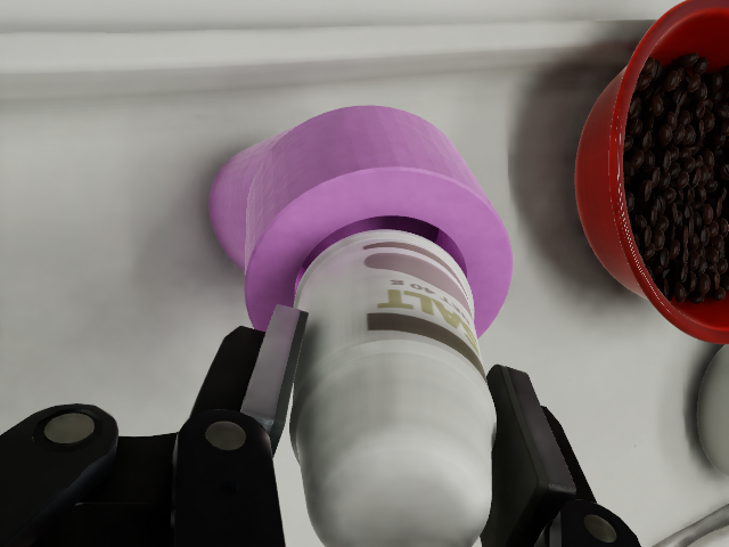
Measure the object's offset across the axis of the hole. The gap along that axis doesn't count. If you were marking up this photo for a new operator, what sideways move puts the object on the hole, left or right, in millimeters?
Right, 1 mm
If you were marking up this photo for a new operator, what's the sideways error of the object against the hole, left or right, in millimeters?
Left, 1 mm
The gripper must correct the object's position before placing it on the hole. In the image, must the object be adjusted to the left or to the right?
To the right
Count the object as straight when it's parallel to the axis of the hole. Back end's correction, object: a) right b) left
a
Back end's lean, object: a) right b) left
b
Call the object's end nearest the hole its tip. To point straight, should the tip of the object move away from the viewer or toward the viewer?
toward
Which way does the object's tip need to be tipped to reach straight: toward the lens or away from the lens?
Toward the lens, by 15.9°.
